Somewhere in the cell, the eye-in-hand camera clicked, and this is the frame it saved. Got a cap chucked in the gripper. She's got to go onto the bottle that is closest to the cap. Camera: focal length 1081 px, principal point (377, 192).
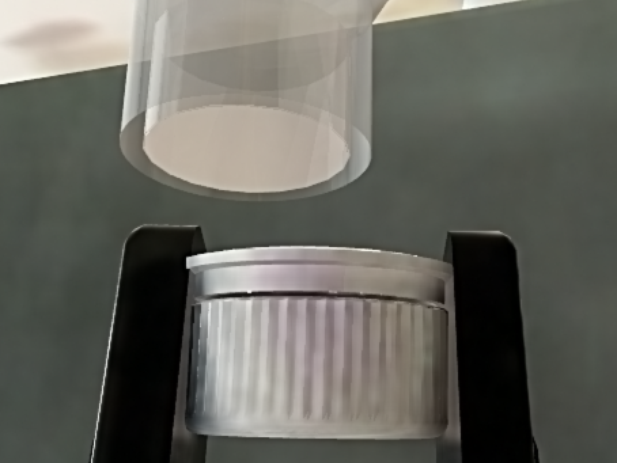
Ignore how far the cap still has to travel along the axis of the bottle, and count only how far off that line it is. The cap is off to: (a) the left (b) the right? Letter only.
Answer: b

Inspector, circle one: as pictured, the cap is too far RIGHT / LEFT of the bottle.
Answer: Right

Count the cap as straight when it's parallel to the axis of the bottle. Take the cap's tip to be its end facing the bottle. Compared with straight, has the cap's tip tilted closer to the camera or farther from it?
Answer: Closer to the camera.

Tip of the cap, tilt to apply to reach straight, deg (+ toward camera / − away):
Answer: -11.7°

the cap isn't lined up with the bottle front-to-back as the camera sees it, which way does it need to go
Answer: back, away from the camera

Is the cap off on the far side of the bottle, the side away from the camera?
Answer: No
